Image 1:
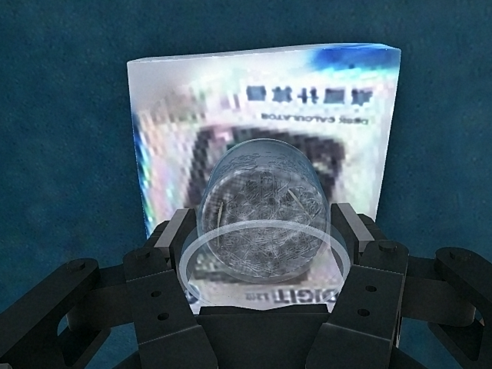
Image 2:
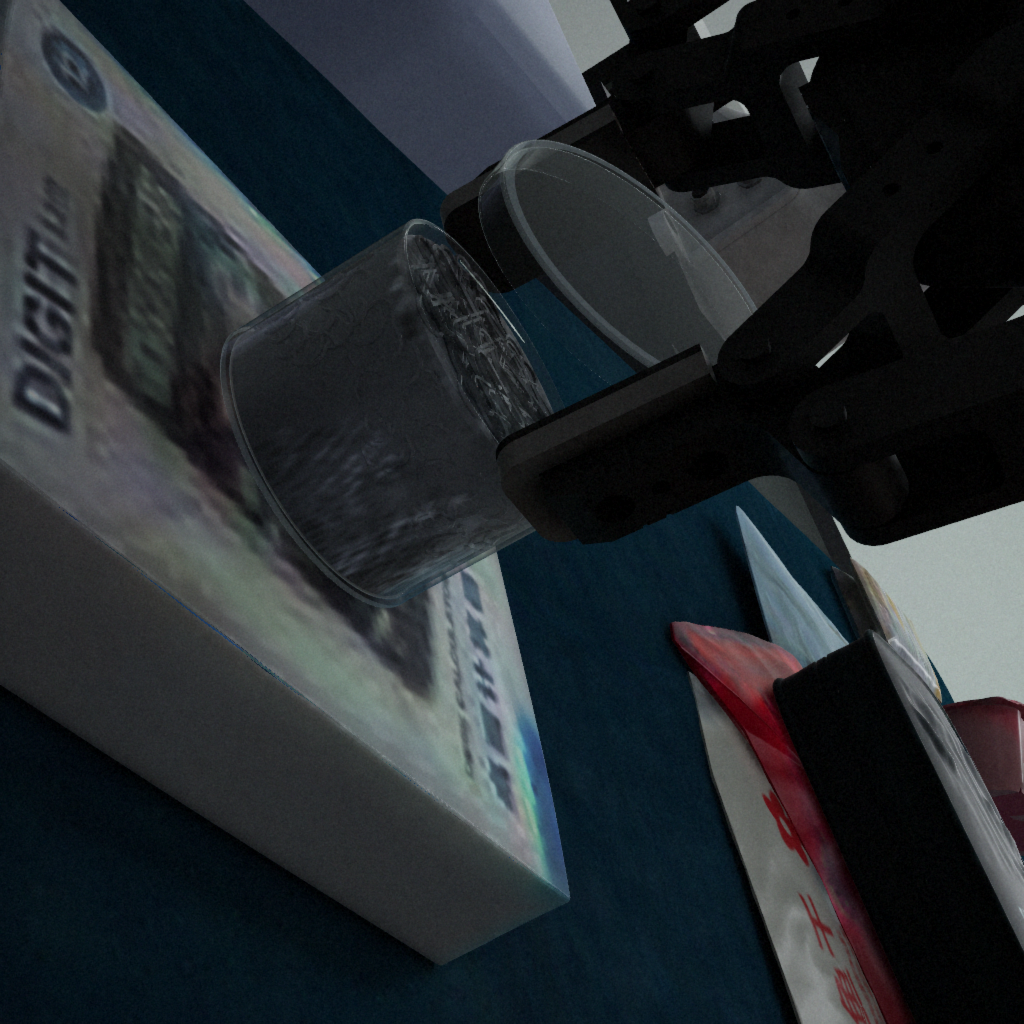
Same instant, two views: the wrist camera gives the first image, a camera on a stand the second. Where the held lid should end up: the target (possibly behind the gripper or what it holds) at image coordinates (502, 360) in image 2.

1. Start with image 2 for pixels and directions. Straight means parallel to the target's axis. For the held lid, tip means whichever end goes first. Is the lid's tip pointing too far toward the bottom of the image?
Yes
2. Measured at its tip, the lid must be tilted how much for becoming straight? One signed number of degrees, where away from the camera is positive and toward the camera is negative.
-15°
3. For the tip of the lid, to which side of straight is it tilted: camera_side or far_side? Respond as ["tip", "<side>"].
["tip", "far_side"]
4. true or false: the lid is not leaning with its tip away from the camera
false
